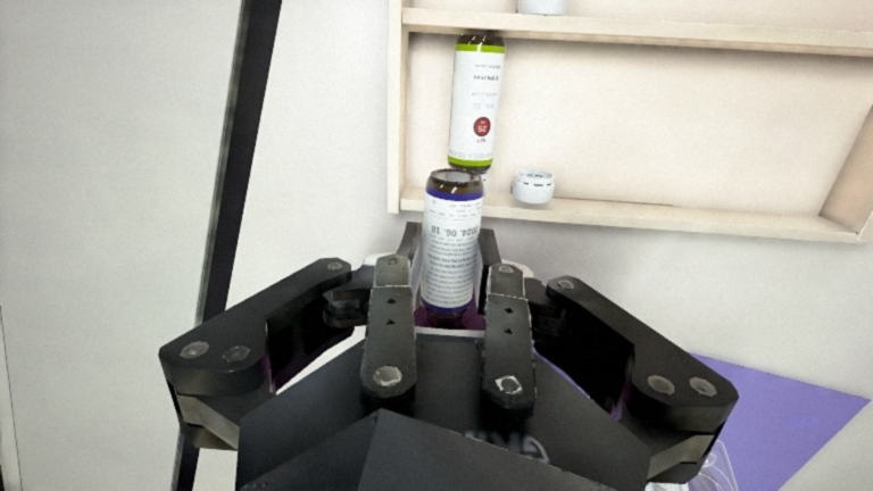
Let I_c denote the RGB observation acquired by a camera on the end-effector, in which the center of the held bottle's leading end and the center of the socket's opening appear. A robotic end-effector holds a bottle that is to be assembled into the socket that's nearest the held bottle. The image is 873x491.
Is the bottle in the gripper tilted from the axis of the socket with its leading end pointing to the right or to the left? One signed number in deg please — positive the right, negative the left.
-1

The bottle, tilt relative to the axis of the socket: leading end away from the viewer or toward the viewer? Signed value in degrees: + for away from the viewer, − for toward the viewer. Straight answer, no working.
0

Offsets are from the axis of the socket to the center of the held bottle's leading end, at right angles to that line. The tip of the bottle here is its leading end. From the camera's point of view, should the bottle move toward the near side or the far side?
Toward the near side.
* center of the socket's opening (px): (443, 334)
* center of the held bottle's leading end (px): (444, 316)
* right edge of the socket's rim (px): (470, 336)
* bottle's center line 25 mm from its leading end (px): (447, 271)
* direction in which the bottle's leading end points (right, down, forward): [-0.06, 0.90, 0.44]
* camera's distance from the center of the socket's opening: 19.0 cm
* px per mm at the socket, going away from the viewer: 1.4
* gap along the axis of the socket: 3.7 mm
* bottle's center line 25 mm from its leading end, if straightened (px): (447, 271)
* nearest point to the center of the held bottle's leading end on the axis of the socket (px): (443, 328)
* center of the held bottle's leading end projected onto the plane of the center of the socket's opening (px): (443, 323)
